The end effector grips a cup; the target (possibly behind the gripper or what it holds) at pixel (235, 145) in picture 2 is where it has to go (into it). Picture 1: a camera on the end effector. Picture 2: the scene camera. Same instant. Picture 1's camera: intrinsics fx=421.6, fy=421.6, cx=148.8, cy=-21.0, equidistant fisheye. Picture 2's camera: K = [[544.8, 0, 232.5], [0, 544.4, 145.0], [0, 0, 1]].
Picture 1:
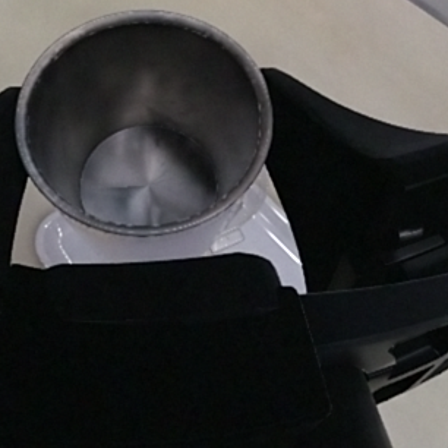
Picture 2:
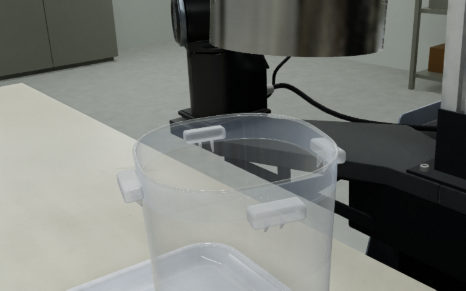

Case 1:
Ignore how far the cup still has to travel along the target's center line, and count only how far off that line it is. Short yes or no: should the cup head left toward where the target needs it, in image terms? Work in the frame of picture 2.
Yes

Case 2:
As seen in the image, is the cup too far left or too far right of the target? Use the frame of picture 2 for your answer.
Too far right

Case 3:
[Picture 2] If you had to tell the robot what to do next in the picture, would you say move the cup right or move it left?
I'd say move it left.

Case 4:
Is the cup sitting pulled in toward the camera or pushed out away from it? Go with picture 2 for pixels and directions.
Pushed out away from the camera, 27.3 mm.

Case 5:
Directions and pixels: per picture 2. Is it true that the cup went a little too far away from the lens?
Yes

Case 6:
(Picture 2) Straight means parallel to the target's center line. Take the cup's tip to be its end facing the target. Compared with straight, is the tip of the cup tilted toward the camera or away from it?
The tip is tilted 3° toward the camera.

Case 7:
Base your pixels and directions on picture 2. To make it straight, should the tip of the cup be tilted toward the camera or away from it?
The tip should be tilted 3° away from the camera.

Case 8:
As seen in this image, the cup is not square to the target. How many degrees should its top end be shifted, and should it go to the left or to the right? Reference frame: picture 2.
3 degrees, to the left
